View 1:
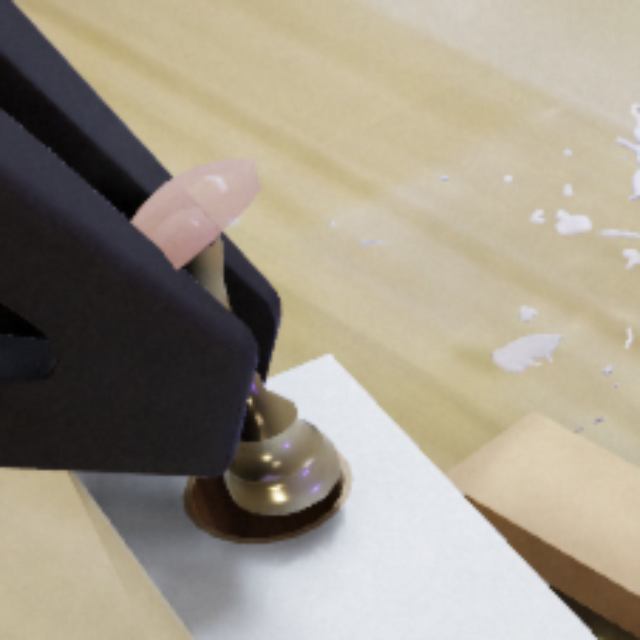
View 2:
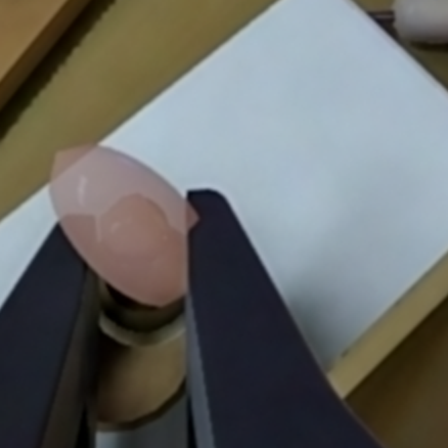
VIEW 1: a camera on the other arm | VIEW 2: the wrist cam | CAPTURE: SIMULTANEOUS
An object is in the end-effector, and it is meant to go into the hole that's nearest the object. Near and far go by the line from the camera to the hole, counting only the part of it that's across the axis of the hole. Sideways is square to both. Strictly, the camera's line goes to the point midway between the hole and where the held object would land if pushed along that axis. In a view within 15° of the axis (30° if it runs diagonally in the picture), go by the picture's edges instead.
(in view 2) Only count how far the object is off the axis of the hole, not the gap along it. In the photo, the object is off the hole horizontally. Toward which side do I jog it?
The left side

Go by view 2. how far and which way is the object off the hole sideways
3 mm right

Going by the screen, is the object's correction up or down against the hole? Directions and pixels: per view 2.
The correction is down on the screen.

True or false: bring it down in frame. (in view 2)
True

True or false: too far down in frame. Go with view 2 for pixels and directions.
False

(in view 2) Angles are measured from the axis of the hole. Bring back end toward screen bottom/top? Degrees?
Toward screen top, 5°

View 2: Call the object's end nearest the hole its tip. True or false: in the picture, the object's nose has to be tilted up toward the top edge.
False

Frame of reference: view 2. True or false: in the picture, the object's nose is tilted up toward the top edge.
True
